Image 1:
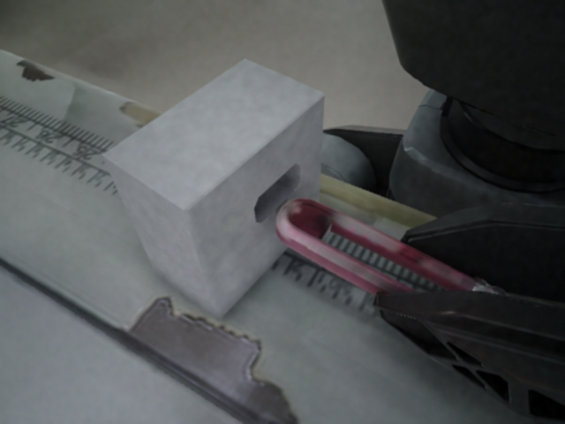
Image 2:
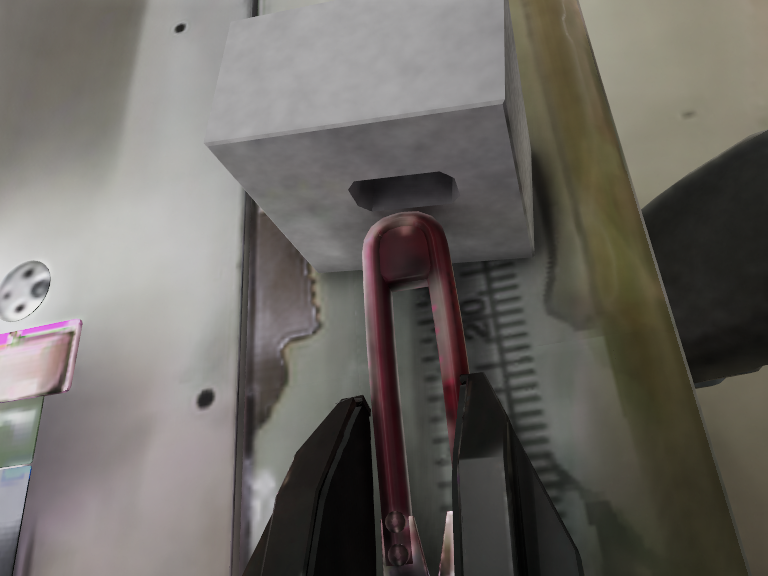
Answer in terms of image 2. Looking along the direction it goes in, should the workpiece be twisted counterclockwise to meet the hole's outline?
Yes.
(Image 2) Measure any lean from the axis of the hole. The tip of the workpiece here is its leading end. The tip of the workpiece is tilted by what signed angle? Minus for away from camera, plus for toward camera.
+3.3°
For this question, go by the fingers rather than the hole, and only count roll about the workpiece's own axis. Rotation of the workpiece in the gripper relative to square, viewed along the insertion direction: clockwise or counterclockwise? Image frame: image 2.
Clockwise
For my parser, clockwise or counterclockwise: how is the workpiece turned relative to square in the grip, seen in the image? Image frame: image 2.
clockwise
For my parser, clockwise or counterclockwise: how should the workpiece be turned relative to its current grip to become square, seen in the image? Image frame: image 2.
counterclockwise
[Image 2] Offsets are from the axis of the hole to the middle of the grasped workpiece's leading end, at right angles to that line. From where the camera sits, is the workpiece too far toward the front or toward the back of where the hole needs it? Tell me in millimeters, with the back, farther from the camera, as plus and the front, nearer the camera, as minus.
+6.3 mm
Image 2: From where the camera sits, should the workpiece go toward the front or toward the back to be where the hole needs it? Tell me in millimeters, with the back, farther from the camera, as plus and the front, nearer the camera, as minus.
-6.3 mm
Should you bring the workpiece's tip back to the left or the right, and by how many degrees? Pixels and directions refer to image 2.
The right, 8.5°
